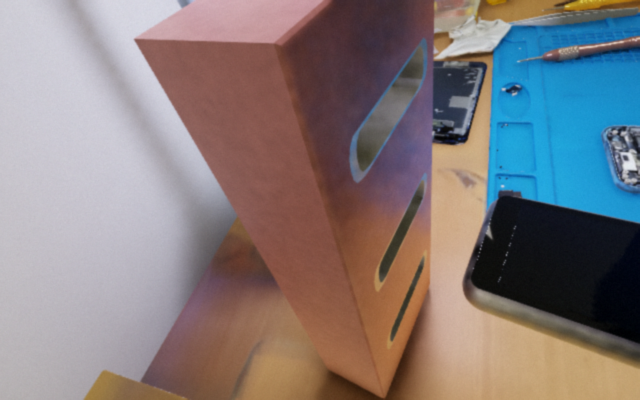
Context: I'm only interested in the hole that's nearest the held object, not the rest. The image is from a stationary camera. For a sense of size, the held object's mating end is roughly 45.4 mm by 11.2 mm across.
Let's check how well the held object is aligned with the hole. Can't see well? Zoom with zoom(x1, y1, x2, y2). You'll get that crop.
zoom(290, 50, 640, 400)
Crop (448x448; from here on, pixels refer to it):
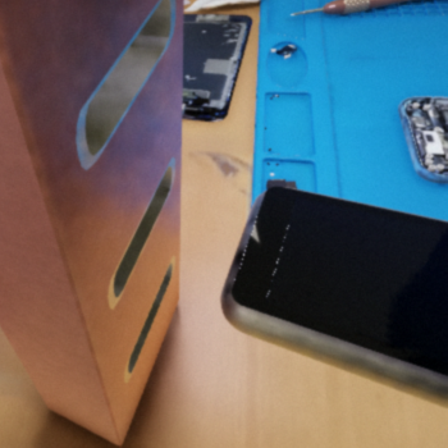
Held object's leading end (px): (237, 246)
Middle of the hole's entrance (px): (145, 227)
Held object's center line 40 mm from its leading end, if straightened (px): (424, 298)
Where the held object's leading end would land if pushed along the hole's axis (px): (146, 221)
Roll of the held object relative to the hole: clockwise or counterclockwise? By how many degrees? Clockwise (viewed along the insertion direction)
Clockwise, 0.2°
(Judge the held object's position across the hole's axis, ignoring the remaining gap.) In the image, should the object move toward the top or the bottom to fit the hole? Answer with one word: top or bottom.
bottom
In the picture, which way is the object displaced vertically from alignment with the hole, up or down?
Up
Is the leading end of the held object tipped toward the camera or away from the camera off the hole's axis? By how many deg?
Away, 0.7°
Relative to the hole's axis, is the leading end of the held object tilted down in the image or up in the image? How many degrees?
Up, 0.4°
